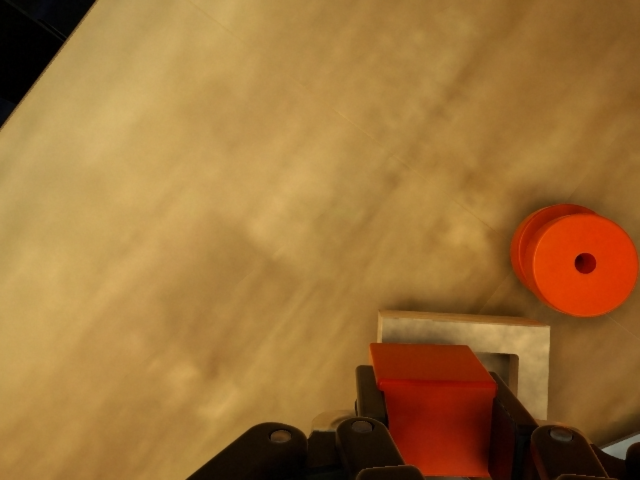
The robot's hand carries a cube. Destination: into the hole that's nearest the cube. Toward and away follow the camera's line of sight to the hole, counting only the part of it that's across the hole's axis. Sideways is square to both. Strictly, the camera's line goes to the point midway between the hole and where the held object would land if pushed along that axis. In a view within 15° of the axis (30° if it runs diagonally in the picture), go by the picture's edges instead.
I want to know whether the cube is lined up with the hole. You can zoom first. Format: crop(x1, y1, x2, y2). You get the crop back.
crop(240, 160, 560, 480)
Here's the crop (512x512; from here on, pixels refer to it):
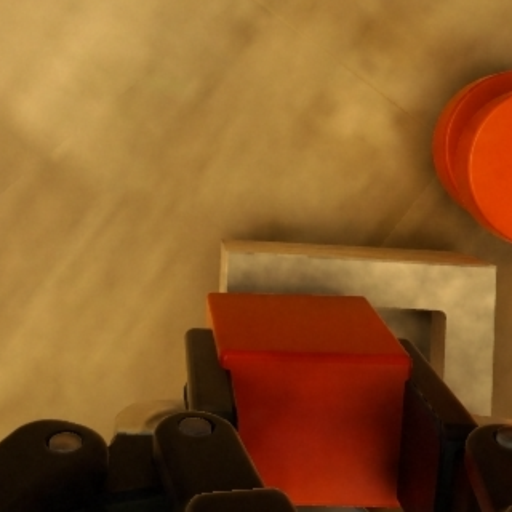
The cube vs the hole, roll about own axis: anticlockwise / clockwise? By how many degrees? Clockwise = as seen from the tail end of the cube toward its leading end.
1 degree anticlockwise
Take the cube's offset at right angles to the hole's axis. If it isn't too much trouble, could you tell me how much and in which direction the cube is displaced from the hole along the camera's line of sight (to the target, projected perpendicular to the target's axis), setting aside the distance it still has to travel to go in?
13 mm toward the camera
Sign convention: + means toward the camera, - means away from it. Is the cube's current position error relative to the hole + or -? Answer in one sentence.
The error is +.
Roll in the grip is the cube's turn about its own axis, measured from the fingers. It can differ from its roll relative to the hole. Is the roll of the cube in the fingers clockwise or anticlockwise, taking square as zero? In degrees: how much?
1 degree anticlockwise
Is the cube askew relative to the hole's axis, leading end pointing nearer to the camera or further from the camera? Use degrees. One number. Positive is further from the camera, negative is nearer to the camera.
-9
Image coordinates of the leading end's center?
[283, 357]
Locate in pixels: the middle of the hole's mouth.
[350, 385]
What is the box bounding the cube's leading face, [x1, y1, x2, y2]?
[202, 290, 366, 423]
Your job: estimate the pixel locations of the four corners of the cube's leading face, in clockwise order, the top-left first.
[206, 290], [366, 294], [358, 423], [202, 419]
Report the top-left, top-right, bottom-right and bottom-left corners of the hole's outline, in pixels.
[263, 300], [446, 310], [440, 472], [256, 458]
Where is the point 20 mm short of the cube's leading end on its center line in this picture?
[299, 400]
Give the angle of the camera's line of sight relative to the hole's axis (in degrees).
18
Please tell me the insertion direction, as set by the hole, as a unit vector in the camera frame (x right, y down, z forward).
[0.07, 0.03, 1.00]
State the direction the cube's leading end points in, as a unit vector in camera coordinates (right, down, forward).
[0.03, -0.13, 0.99]
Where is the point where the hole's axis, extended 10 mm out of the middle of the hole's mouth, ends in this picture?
[360, 399]
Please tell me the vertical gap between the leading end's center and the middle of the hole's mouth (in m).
0.004
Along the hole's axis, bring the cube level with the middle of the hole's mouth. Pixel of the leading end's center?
[280, 352]
